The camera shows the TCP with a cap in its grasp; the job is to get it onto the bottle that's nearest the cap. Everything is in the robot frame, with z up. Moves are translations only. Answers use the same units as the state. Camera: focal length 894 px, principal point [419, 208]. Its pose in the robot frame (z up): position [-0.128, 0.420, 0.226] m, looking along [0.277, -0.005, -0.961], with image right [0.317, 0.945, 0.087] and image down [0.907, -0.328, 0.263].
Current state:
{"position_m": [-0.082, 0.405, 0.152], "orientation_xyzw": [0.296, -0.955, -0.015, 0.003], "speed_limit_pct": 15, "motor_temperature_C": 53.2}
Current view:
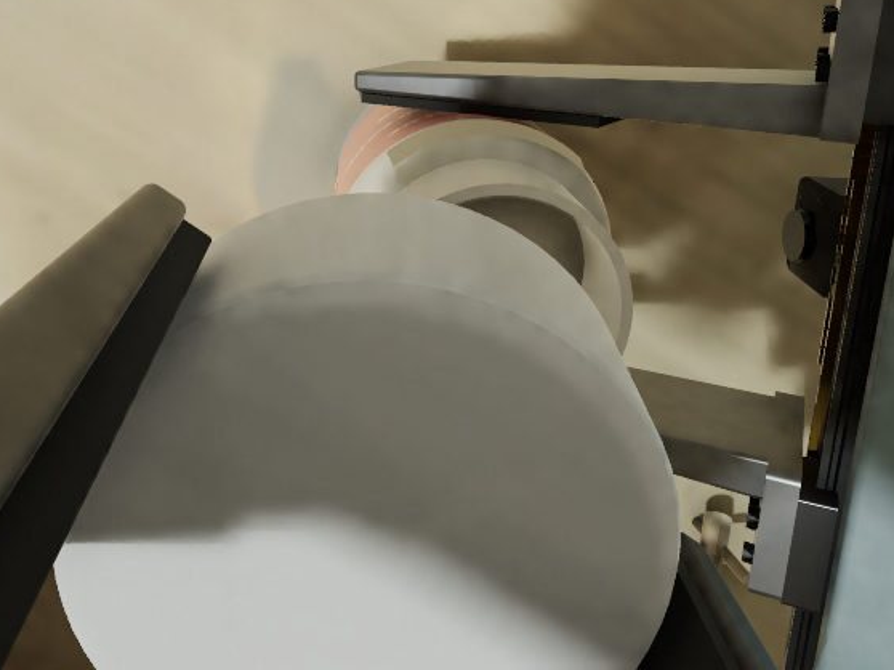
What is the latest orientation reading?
[0.296, -0.955, -0.015, 0.003]
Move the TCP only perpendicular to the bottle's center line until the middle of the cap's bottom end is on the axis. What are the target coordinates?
[-0.065, 0.423, 0.152]
